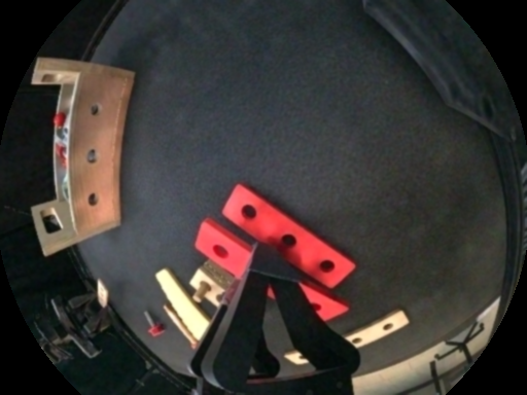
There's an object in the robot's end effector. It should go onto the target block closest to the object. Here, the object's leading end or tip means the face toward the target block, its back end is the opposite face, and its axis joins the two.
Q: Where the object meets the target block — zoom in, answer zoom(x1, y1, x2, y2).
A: zoom(180, 110, 400, 330)
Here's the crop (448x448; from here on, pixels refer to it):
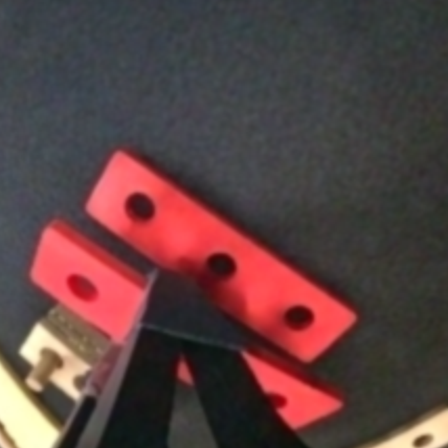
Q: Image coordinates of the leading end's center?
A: (189, 337)
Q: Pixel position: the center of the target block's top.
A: (220, 266)
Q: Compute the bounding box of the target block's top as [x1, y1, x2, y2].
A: [82, 147, 360, 365]
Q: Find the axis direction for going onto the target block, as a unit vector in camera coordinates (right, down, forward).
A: [0.30, -0.22, 0.93]
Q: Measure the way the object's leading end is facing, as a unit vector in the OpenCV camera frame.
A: [0.34, -0.43, 0.83]
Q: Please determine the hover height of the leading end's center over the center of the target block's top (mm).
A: 27 mm
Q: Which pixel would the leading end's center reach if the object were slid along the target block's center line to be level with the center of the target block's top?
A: (207, 296)
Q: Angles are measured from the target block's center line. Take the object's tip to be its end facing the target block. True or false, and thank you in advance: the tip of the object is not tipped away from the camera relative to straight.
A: True
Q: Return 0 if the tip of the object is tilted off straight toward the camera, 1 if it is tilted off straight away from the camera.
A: 0
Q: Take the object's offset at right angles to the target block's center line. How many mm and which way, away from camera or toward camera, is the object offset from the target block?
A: 14 mm away from the camera.
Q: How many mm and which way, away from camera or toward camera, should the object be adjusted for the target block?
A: 14 mm toward the camera.
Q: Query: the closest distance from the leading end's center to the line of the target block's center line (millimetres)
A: 14 mm
